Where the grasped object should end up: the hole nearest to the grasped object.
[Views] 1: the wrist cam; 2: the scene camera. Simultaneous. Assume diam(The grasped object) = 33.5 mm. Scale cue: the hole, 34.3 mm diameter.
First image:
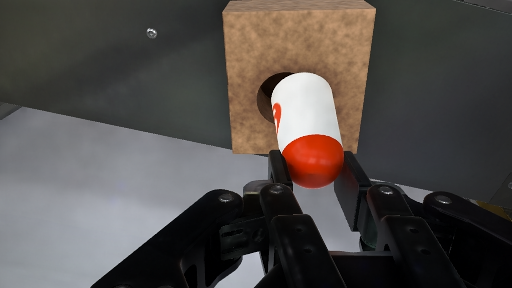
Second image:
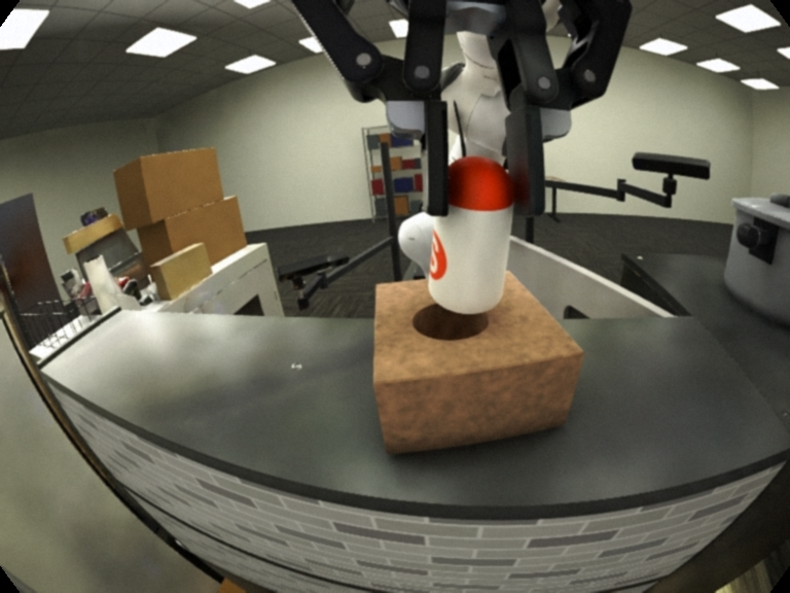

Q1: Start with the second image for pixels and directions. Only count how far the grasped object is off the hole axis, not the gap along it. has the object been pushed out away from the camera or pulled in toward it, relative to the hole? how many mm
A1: pushed out away from the camera, 8 mm

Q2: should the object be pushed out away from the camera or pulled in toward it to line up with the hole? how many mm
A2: pulled in toward the camera, 8 mm

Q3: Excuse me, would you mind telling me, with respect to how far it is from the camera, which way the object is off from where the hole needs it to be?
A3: Too far from the camera

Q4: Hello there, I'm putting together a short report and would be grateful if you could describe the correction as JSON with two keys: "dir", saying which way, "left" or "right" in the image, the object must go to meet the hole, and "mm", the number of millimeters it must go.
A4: {"dir": "left", "mm": 7}

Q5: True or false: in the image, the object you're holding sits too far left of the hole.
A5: False

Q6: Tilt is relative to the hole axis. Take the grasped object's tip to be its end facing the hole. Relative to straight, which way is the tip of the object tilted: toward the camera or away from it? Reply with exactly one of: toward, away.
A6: away

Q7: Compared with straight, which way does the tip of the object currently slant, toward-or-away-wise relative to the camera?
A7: Away from the camera

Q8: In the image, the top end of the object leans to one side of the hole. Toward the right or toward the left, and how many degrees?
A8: Toward the right, 6°

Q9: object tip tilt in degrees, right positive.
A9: -6

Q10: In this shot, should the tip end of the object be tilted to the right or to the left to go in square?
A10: It should be tilted to the right.
